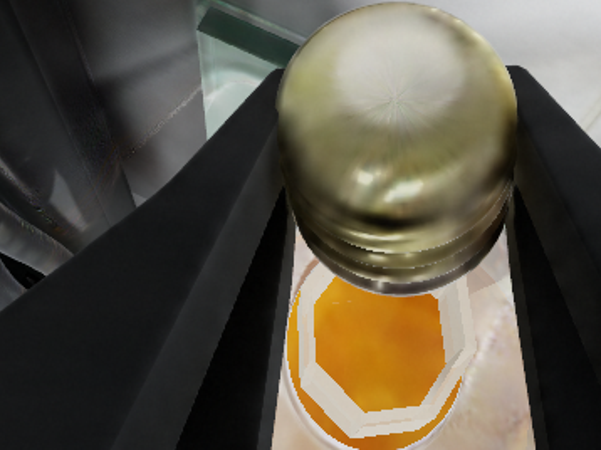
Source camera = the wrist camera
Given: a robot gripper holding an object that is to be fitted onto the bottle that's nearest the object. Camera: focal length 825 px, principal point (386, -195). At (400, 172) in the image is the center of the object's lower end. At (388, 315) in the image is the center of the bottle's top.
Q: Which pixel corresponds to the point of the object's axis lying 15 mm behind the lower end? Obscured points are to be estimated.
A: (399, 117)
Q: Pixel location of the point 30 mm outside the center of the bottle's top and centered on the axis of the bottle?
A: (424, 255)
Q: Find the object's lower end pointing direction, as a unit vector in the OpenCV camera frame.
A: [0.01, 0.73, 0.69]
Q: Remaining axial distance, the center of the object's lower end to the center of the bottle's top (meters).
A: Can't tell exactly when looking along the axis: roughly 0.0060 to 0.0190 m. A side view would settle it.
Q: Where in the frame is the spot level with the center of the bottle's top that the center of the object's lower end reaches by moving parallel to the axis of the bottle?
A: (388, 201)
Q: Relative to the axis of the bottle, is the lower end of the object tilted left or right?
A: right
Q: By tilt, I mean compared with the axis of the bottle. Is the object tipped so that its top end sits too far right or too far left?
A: left
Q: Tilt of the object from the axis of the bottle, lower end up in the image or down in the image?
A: down
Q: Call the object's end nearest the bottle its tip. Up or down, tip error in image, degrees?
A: Down 5°
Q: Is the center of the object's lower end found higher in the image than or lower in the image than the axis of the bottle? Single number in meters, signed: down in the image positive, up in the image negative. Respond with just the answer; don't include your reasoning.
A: -0.0137
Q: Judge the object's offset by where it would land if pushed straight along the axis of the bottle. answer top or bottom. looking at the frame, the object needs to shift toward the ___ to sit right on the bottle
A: bottom
